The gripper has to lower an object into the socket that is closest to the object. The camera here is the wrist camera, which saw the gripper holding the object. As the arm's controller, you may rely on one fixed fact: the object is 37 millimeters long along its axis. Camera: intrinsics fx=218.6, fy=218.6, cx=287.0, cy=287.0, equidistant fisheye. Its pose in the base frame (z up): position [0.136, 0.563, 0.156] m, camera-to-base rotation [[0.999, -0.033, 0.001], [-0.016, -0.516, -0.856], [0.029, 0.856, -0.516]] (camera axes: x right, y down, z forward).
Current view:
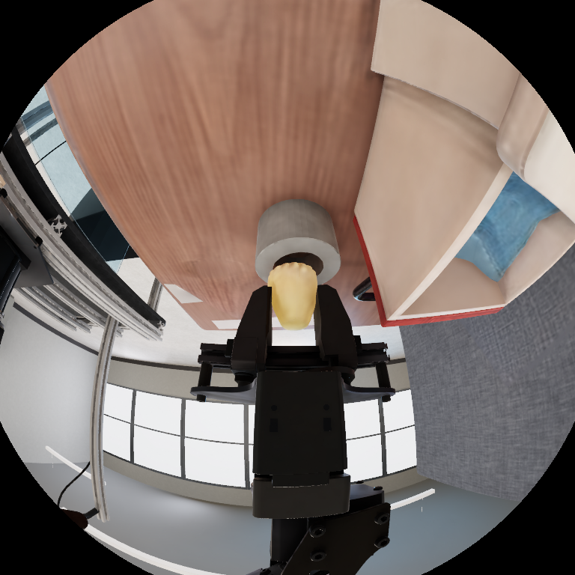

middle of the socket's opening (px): (298, 268)
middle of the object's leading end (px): (292, 276)
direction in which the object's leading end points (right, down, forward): [-0.01, -0.81, 0.58]
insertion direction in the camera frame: [-0.03, -0.86, 0.52]
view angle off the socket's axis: 54 deg
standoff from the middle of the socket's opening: 4 mm
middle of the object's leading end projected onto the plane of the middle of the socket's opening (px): (292, 271)
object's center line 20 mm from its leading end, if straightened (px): (293, 303)
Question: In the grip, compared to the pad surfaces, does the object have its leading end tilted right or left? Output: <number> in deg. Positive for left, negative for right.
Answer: +1
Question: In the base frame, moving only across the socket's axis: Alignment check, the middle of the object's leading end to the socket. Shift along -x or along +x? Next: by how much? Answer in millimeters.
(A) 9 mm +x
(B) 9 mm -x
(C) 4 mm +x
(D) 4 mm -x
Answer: C
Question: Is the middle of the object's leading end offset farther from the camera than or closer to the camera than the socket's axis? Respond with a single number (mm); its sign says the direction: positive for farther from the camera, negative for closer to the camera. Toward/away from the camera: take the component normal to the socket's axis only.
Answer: +4
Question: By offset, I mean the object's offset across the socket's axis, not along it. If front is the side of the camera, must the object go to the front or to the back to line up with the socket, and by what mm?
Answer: To the front, 4 mm.
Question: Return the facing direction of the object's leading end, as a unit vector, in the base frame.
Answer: [0.01, -0.08, -1.00]
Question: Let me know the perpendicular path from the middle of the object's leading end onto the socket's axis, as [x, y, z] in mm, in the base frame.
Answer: [4.0, 3.7, 0.0]
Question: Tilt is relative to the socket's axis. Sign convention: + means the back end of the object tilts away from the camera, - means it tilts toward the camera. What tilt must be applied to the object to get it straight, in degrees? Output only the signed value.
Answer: +5
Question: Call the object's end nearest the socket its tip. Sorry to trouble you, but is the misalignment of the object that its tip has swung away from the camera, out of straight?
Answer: Yes
